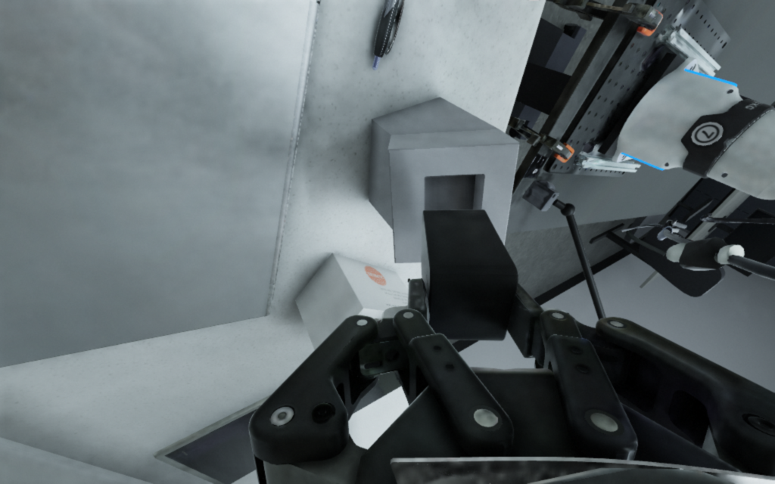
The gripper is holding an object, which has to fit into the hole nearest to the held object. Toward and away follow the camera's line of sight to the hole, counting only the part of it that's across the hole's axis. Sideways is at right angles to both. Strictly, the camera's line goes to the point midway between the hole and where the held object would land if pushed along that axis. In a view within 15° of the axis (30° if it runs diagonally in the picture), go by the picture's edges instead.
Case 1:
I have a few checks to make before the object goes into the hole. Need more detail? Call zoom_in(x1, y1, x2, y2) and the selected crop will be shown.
zoom_in(270, 100, 510, 340)
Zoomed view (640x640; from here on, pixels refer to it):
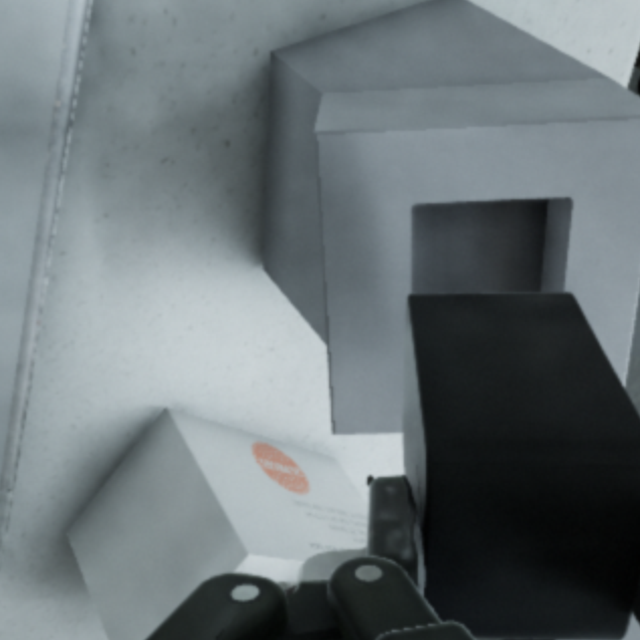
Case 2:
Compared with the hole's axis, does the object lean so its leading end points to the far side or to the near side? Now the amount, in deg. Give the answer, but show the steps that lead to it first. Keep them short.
Leading end at [479, 366]
50 mm back along its center line: [509, 481]
If it were straight, that would be at [509, 480]
The difference has a component of 1.0 px to the far side
At about 3.82 px/mm, that's 1.0 / 3.82 = 0.3 mm
Its rear end leans asin(0.3 / 50) = 0° that way
Answer: 0°
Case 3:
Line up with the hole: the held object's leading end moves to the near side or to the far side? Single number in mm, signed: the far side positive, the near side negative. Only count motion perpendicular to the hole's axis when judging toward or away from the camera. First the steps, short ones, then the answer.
Leading end at [479, 366], hole at [487, 287]
Gap along the axis ≈ 31.0 mm
Pushed straight in, it lands at [466, 315]
Its miss has a component of 21.4 px to the far side
Scale that way ≈ 3.07 px/mm
Offset = 21.4 / 3.07 = 7.0 mm
Answer: -7.0
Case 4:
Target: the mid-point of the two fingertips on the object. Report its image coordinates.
[509, 519]
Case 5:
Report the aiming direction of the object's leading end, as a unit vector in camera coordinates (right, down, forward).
[0.05, -0.50, 0.86]
